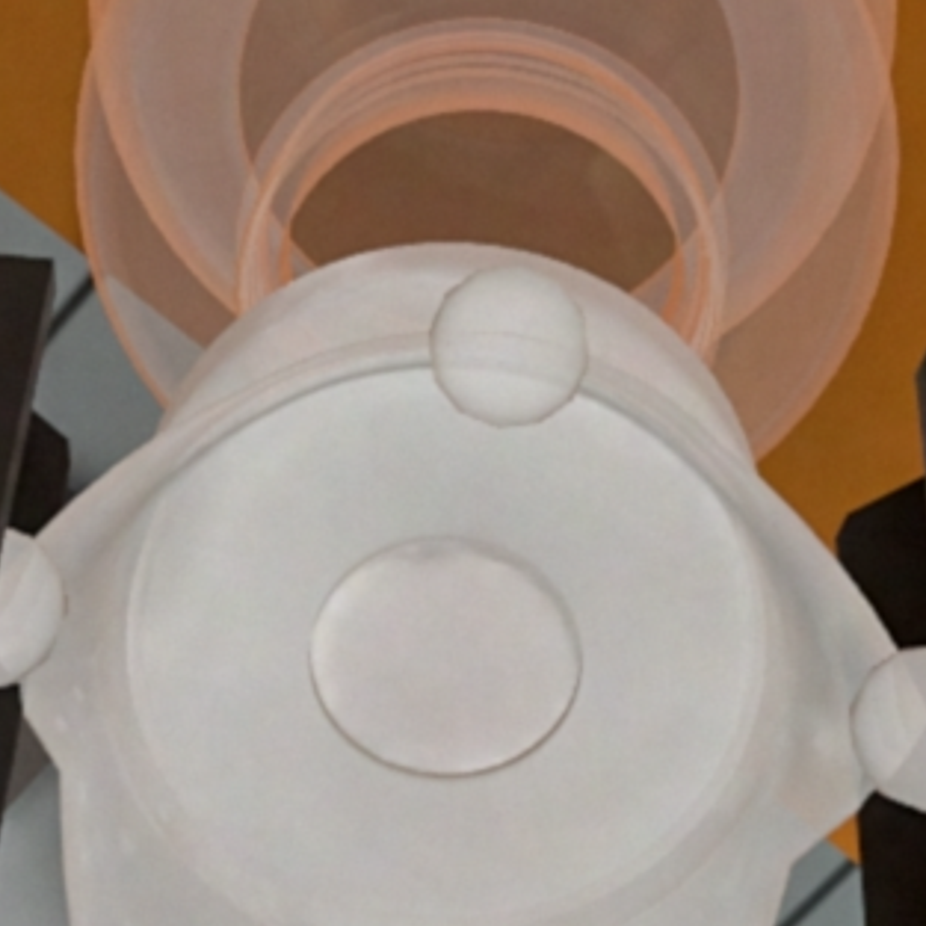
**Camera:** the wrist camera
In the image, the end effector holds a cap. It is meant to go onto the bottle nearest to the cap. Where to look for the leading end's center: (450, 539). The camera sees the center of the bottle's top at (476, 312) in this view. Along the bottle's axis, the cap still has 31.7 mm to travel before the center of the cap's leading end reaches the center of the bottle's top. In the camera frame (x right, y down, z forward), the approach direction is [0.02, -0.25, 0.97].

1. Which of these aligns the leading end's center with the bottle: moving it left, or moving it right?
Right
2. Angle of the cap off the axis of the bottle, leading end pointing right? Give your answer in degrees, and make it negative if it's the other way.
-1
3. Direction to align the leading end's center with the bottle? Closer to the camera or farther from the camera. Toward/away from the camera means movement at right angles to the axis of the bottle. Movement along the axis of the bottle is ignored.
Closer
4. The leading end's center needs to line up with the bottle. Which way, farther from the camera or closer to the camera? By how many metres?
0.003 m closer
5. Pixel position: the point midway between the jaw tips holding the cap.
(476, 381)
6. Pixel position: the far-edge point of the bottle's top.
(464, 532)
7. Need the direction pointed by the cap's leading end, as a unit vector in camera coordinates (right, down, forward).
[0.01, -0.23, 0.97]
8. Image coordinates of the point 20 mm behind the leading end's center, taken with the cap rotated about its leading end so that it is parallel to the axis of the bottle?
(439, 718)
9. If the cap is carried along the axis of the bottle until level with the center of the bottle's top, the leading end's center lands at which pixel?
(461, 344)
